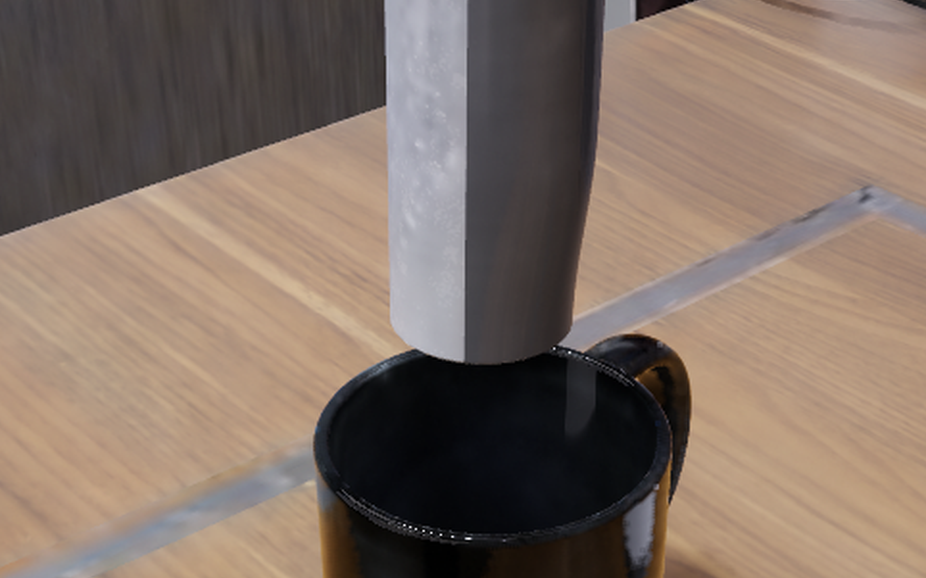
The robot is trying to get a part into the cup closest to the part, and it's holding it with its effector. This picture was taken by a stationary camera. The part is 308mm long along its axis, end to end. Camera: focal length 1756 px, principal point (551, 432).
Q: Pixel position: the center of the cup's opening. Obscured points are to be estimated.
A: (493, 430)
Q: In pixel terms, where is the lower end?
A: (481, 320)
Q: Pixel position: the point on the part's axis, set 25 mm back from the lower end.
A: (483, 231)
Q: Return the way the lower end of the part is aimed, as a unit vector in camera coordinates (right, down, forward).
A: [-0.04, 0.84, 0.55]
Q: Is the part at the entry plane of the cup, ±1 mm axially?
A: No
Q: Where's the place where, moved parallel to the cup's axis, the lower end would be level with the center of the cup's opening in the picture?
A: (482, 410)
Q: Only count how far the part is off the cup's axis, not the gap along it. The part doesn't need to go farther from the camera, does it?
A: No, it doesn't.
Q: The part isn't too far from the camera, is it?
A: Yes, it is.
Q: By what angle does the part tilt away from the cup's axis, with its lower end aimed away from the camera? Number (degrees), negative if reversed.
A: -2
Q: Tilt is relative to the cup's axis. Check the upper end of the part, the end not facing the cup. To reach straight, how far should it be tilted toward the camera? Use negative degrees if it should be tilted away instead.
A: 2°
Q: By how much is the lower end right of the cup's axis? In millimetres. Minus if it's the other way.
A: -3
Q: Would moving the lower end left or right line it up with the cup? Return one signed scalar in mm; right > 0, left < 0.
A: +3
